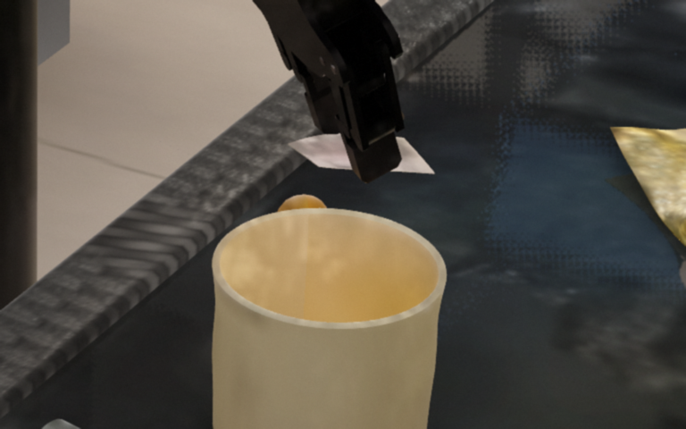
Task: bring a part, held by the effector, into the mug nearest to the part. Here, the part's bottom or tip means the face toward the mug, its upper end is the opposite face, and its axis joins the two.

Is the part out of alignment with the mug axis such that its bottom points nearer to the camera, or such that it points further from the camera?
Nearer
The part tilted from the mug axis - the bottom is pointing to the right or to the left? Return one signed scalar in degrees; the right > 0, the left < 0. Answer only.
-15
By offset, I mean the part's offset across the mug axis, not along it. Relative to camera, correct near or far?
Near
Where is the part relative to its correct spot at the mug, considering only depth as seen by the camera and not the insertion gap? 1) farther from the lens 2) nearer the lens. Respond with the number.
1
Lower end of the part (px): (347, 156)
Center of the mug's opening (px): (329, 264)
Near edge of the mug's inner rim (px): (325, 322)
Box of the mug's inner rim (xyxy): [219, 210, 439, 322]
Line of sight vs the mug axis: 60 degrees
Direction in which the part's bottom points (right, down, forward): [-0.32, 0.86, 0.40]
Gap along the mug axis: 47 mm
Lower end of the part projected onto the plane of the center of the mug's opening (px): (340, 261)
